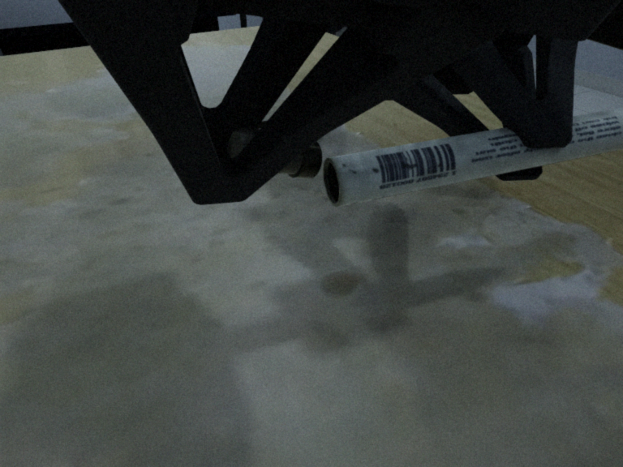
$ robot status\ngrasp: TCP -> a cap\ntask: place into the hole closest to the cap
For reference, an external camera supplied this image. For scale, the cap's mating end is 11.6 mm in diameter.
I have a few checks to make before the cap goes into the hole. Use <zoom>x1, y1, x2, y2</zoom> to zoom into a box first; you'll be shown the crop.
<zoom>190, 90, 370, 270</zoom>
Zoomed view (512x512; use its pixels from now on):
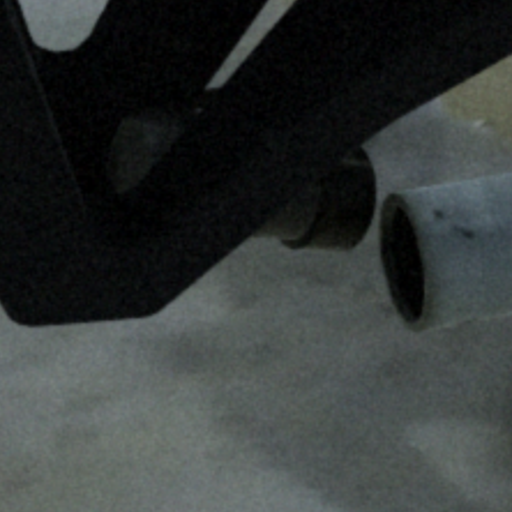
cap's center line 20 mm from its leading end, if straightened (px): (160, 229)
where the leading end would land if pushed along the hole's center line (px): (372, 193)

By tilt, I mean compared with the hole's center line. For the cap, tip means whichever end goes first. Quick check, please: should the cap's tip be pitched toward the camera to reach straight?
Yes

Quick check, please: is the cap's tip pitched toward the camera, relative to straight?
No

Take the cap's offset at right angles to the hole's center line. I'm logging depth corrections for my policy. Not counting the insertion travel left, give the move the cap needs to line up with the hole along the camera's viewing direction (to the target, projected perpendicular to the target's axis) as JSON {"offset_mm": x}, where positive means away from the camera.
{"offset_mm": -6.0}
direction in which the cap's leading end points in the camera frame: [0.84, -0.02, 0.55]
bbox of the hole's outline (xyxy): [382, 204, 423, 322]
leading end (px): (347, 197)
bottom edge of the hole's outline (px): (412, 322)
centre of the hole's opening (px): (402, 264)

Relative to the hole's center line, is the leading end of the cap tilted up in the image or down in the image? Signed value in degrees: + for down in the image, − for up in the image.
12

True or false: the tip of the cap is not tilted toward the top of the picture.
True
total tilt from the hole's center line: 22°
